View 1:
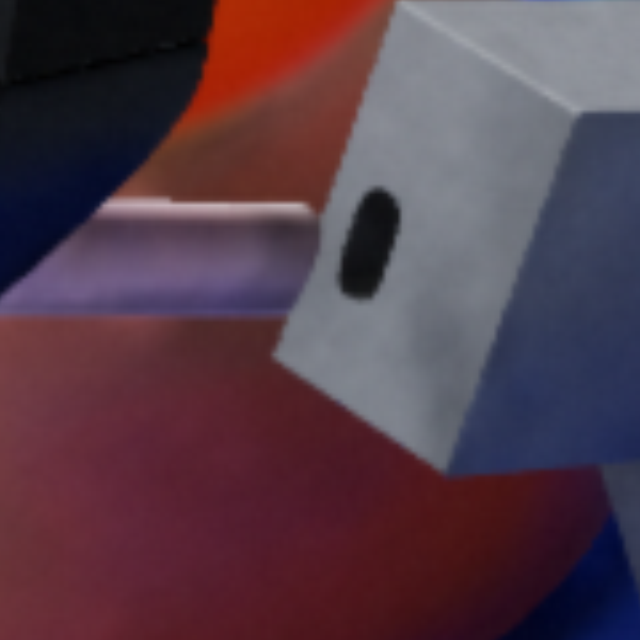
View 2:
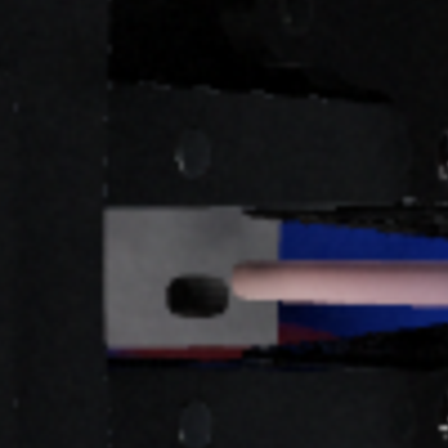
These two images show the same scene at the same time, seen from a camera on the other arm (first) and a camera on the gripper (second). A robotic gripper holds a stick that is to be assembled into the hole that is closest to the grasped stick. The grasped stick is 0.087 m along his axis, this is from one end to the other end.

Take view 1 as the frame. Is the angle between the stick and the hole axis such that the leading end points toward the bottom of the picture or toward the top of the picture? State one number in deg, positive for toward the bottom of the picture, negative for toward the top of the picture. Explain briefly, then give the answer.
Leading end at (300, 260)
30 mm back along its center line: (116, 258)
If it were straight, that would be at (106, 269)
The difference has a component of 10.1 px toward the top of the picture
At about 9.86 px/mm, that's 10.1 / 9.86 = 1.0 mm
Its rear end leans asin(1.0 / 30) = 2° that way, so its leading end points toward the bottom of the picture
Answer: 2

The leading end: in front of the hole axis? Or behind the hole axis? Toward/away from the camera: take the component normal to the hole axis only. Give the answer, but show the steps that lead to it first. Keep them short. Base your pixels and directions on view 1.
View 1: leading end at (300, 260), hole at (369, 245)
View 2: leading end at (255, 279), hole at (198, 296)
Let g be the gap along the axis, d the offset away from view 1's camera, and s the offset downward in view 1
s ≈ 1.3 mm
In view 1 it looks 7.4 mm out along the axis: 0.66 g + 0.75 d = 7.4
In view 2 it looks -3.2 mm across the axis (down is positive): 0.86 d - 0.51 s = -3.2
Solving: g = 14.6 mm, d = -2.9 mm
Answer: In front

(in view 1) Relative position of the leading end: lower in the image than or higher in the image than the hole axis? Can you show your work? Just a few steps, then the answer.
Leading end at (300, 260), hole at (369, 245)
Gap along the axis ≈ 14.6 mm
Pushed straight in, it lands at (390, 256)
Its miss has a component of 11.8 px toward the bottom of the picture
Scale that way ≈ 9.33 px/mm
Offset = 11.8 / 9.33 = 1.3 mm
Answer: Lower
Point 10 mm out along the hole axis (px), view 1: (308, 248)
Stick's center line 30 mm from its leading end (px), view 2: (385, 282)
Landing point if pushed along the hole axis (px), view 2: (197, 275)

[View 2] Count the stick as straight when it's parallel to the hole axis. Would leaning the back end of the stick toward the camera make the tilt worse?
Yes

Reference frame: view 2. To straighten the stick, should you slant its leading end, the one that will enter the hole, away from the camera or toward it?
toward
